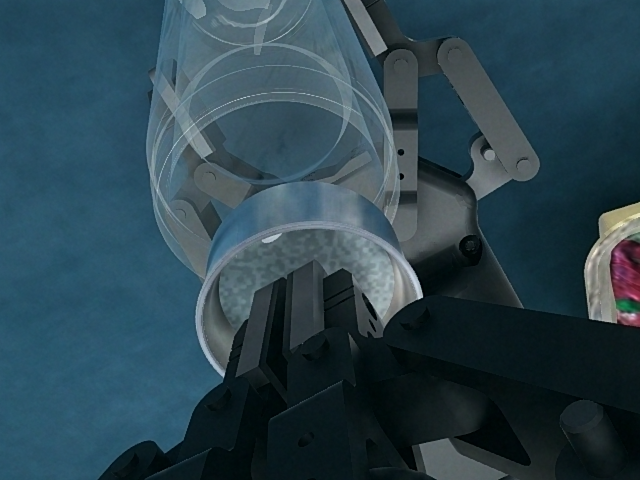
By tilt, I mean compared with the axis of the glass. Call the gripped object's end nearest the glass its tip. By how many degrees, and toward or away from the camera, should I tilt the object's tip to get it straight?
3.9 degrees, toward the camera.
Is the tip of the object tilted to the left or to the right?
The tip is tilted to the right.
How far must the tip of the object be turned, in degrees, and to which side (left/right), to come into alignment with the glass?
1.6 degrees, left
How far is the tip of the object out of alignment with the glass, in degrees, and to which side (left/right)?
1.6 degrees, right
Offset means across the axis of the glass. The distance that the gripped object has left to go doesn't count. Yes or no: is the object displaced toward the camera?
No
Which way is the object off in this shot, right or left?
It's off to the right.
